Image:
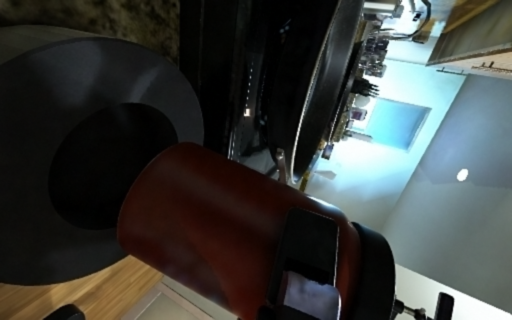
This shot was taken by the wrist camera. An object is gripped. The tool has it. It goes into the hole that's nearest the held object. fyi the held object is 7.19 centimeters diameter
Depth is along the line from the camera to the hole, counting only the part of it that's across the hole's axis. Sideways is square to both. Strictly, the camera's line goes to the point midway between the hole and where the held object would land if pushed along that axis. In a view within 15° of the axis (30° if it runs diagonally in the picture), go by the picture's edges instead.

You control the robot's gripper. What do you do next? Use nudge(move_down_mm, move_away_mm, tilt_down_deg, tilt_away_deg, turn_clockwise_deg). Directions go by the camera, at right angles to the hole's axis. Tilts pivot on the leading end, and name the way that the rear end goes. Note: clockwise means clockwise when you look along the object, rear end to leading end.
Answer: nudge(-4.3, -19.4, 0, -11, 0)

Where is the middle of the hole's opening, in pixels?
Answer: (131, 167)

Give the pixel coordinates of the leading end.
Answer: (164, 192)

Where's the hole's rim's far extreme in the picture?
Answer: (167, 186)

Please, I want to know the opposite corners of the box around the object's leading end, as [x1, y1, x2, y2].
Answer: [114, 141, 196, 246]

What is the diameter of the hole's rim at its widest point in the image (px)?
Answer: 146 px

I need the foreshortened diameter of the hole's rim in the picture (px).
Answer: 110 px

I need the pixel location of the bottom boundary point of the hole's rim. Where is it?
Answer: (88, 229)

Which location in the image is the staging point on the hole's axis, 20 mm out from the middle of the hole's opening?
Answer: (157, 180)

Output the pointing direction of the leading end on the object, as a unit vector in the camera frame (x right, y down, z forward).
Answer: [-0.90, -0.40, 0.15]

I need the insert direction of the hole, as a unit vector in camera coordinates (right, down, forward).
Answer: [-0.89, -0.32, 0.33]

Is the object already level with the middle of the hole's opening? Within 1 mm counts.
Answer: no

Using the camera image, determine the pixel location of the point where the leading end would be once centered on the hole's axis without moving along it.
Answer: (147, 176)

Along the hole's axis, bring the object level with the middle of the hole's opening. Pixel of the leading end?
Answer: (148, 185)

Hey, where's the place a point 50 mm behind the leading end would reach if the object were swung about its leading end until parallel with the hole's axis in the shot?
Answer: (232, 227)
